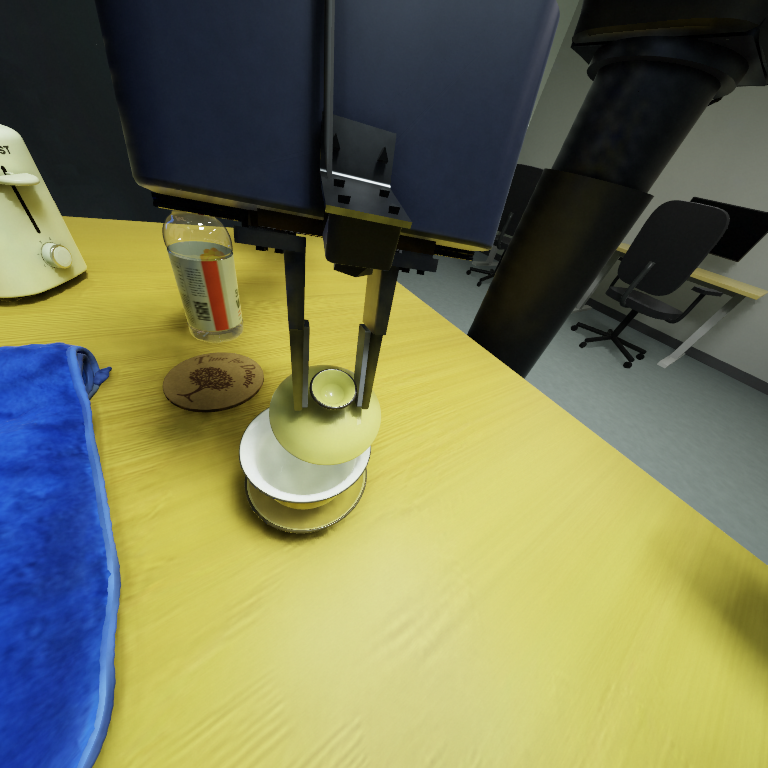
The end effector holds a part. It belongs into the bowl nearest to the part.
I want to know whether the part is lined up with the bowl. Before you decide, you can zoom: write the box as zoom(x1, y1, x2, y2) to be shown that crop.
zoom(190, 330, 430, 570)
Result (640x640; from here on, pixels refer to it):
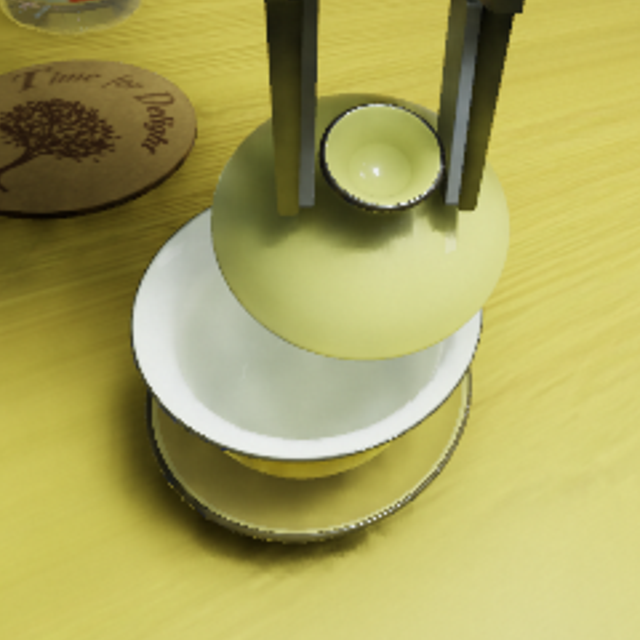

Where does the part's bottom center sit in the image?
(368, 215)

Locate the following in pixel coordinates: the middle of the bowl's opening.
(317, 296)

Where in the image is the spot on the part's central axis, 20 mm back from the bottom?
(377, 178)

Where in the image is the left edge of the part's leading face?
(212, 203)

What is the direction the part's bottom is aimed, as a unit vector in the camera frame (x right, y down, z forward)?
[-0.28, 0.52, 0.81]

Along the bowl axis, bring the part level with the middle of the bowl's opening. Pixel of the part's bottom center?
(361, 276)

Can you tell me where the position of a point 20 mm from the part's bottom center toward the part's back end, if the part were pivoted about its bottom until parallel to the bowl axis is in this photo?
(374, 159)

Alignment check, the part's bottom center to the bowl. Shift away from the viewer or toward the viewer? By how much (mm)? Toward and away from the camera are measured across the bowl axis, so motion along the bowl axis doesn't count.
7.1 mm toward

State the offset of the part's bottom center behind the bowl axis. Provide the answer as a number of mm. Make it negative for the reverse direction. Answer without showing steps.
7.1

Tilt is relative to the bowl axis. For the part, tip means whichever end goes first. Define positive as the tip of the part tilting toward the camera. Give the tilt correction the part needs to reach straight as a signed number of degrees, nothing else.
16.6

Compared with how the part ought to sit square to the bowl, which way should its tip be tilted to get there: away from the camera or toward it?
Toward it
